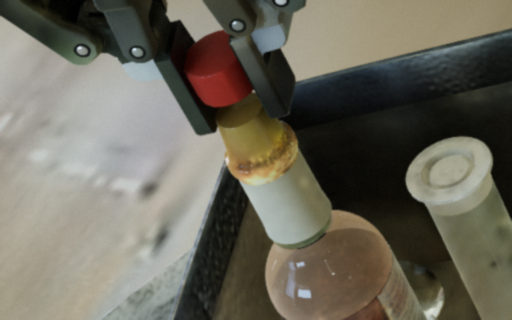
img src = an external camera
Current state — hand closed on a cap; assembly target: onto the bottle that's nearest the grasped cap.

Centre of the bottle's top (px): (239, 109)
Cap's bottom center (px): (230, 83)
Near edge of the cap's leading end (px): (240, 100)
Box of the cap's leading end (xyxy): [200, 60, 261, 107]
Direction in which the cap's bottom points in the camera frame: [0.39, 0.70, 0.60]
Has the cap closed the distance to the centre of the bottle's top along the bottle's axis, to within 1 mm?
No
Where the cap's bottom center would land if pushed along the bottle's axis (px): (241, 103)
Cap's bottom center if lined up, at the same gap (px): (228, 89)
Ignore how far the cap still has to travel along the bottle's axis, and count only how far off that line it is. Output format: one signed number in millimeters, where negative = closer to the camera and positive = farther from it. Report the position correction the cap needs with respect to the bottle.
-2.6
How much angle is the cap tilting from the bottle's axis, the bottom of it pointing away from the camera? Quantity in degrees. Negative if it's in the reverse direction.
-0.9
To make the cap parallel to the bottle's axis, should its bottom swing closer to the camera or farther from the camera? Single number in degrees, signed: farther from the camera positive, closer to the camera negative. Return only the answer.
0.9
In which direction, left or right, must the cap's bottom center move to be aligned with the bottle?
Left
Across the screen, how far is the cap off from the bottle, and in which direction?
1.9 mm to the right
